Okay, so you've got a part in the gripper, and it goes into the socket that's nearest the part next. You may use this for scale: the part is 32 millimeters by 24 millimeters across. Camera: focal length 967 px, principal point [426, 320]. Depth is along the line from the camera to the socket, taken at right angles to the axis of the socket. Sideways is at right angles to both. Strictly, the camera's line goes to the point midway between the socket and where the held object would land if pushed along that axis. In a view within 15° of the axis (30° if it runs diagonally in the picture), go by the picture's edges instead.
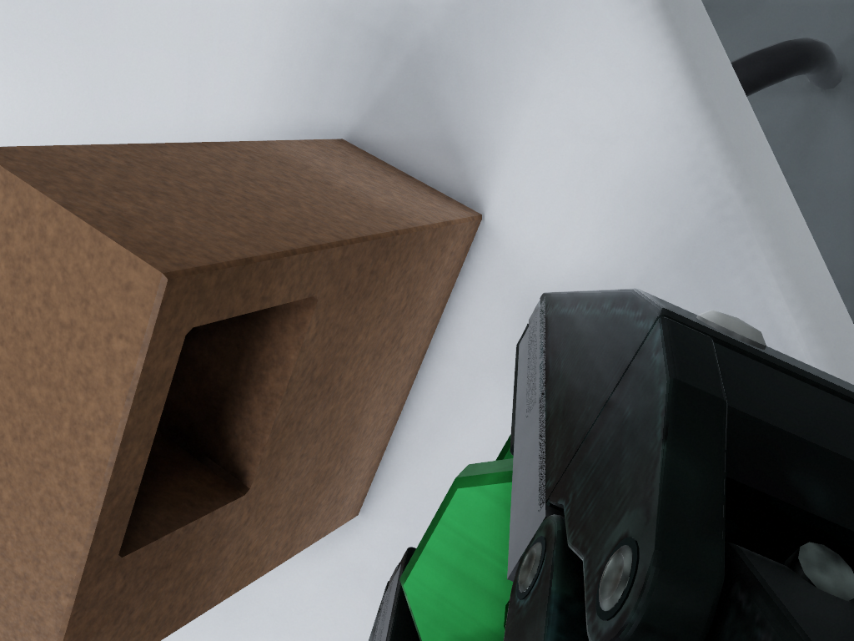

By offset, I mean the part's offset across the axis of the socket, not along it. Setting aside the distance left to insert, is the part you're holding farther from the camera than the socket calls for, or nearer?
Nearer
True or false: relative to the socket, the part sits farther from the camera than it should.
False
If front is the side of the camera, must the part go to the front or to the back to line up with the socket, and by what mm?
To the back, 9.2 mm.
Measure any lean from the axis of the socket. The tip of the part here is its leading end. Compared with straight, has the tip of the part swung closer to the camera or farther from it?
closer
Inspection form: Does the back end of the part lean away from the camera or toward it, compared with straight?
The back end leans 7° away from the camera.
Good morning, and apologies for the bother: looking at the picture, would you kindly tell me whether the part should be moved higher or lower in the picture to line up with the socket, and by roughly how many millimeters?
Lower, by 10.7 mm
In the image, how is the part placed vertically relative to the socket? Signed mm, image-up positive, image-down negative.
+10.7 mm
